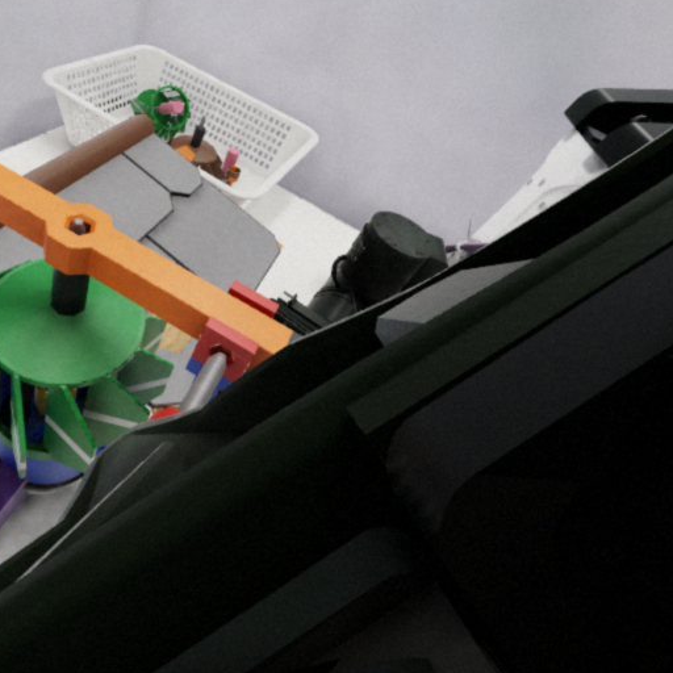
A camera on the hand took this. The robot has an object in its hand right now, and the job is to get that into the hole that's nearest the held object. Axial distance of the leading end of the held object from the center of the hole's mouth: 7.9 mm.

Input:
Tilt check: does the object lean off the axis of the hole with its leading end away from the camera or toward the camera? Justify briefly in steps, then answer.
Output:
If it were straight, the object would be seen about 52° from end-on
It's seen about 41° from end-on
Its rear end leans 52 - 41 = 11° toward the camera, so its leading end points away from the camera
Final answer: away
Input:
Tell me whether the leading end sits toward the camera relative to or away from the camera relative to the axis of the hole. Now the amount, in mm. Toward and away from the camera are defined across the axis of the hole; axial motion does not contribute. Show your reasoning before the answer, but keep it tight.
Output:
Leading end at (221, 356), hole at (221, 355)
Gap along the axis ≈ 7.9 mm
Pushed straight in, it lands at (231, 339)
Its miss has a component of 19.1 px toward the camera
Scale that way ≈ 2.0 px/mm
Offset = 19.1 / 2.0 = 9.6 mm
Final answer: toward, 9.6 mm
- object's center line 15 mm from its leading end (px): (203, 387)
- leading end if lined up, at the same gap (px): (211, 372)
